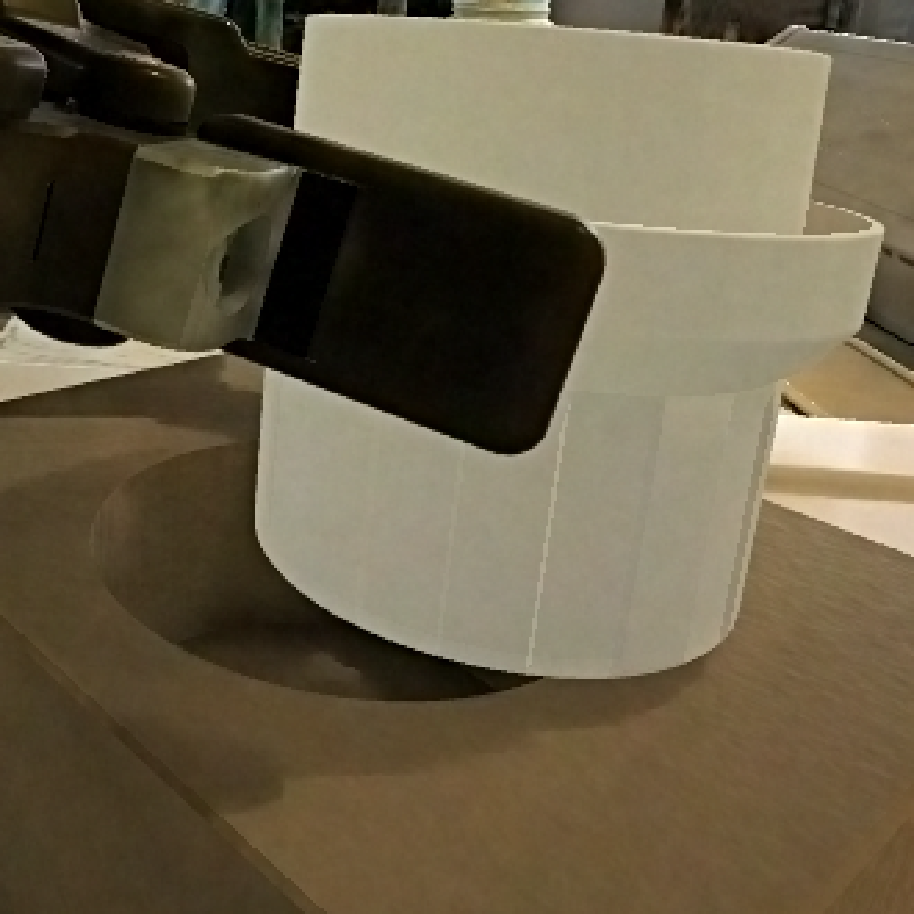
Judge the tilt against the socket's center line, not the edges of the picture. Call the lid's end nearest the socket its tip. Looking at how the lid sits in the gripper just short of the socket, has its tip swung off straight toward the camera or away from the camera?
Its tip has swung 4° toward the camera.

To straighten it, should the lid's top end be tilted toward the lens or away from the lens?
Toward the lens, 4 degrees.

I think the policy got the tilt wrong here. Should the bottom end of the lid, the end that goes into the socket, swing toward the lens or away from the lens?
away

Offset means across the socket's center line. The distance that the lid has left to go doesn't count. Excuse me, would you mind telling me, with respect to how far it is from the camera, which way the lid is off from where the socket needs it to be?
Too near the camera

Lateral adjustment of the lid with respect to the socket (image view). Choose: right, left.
Left

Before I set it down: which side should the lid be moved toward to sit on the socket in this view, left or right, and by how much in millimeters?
Left, 17.7 millimeters
